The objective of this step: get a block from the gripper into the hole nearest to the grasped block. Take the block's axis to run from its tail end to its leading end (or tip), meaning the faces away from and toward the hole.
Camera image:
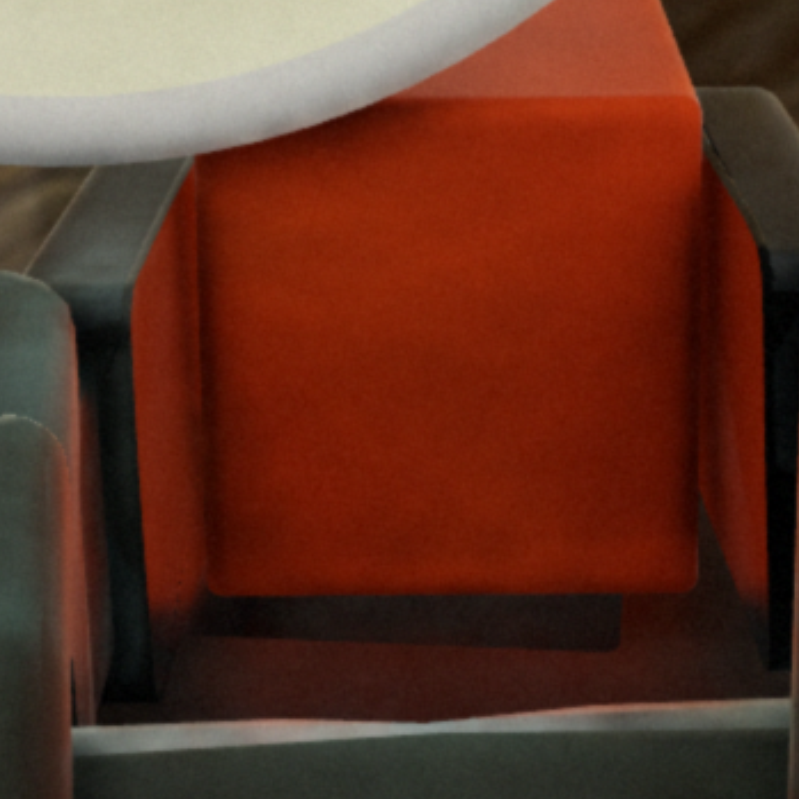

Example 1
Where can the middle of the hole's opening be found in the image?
(421, 453)
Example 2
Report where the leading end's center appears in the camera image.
(457, 390)
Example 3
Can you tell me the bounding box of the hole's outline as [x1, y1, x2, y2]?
[105, 323, 637, 652]
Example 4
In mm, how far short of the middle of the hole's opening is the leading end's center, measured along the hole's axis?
5.4 mm
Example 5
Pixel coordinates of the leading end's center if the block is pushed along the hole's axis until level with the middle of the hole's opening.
(457, 464)
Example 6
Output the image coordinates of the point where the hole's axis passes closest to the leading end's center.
(421, 381)
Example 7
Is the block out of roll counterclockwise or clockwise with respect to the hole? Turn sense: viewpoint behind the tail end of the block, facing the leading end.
Counterclockwise
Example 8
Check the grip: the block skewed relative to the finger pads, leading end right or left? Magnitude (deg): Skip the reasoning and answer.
Left, 1 degree
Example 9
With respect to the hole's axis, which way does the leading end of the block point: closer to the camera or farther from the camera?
Farther
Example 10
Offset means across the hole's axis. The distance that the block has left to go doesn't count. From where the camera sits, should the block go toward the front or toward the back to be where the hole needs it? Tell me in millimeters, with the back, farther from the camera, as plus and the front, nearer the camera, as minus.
+2.2 mm
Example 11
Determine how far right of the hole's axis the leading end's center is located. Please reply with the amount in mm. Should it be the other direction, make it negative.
2.6
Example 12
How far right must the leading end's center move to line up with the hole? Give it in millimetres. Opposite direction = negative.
-2.6
